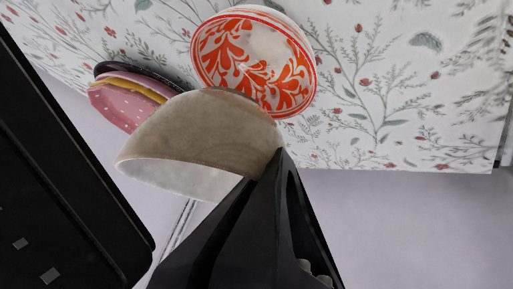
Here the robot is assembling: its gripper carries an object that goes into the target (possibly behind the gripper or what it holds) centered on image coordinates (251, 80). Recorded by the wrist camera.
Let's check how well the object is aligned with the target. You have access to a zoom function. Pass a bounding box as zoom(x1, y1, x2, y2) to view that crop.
zoom(120, 0, 370, 250)
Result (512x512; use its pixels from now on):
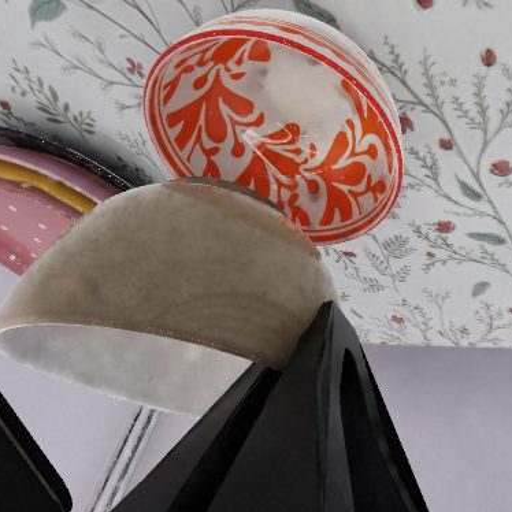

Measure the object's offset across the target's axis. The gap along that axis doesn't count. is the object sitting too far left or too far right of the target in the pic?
too far left

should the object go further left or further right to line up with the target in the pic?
further right

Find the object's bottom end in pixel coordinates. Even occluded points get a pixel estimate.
[221, 227]

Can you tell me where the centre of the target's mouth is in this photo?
[268, 165]

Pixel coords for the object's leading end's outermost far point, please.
[208, 259]

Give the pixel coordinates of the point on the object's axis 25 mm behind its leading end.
[207, 282]

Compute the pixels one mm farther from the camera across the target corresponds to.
1.5

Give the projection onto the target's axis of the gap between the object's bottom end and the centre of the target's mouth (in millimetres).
36.2

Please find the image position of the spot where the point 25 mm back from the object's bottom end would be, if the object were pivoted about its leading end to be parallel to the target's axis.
[196, 279]

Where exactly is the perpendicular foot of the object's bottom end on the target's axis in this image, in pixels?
[237, 231]

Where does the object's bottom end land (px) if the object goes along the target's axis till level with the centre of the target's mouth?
[253, 161]
